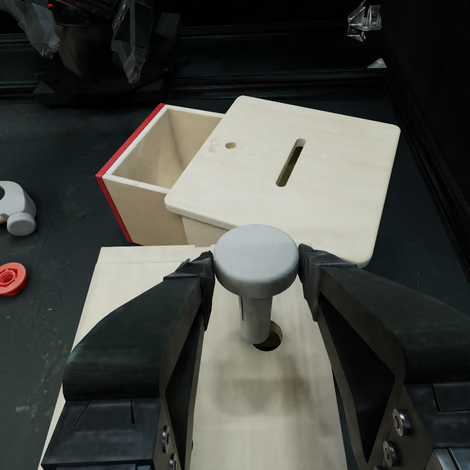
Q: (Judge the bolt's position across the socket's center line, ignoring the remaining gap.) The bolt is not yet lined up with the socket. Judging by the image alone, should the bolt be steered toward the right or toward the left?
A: Toward the right

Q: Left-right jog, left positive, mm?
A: -5.4 mm

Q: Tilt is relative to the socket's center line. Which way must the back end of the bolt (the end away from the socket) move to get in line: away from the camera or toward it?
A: Toward it

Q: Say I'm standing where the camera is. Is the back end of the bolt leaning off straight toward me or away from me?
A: Away
